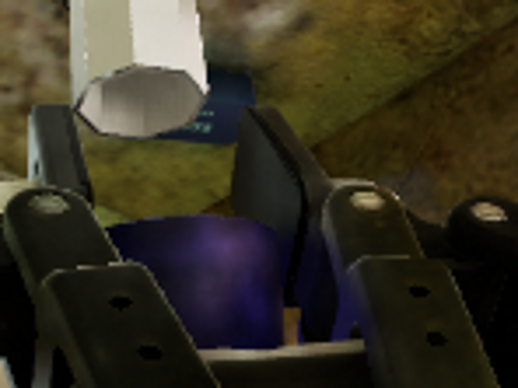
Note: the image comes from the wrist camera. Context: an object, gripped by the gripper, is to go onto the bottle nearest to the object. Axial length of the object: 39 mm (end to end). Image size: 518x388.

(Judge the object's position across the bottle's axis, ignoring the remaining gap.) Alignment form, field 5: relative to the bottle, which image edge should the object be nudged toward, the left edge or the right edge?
Left edge
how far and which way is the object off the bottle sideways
3.6 mm right
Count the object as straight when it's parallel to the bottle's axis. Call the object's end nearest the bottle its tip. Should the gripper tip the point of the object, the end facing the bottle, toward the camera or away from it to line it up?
Away from it
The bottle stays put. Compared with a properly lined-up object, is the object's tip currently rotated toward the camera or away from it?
The tip is rotated 10° toward the camera.
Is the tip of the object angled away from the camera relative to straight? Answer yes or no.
no
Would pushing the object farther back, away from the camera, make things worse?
Yes
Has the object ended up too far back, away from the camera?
Yes
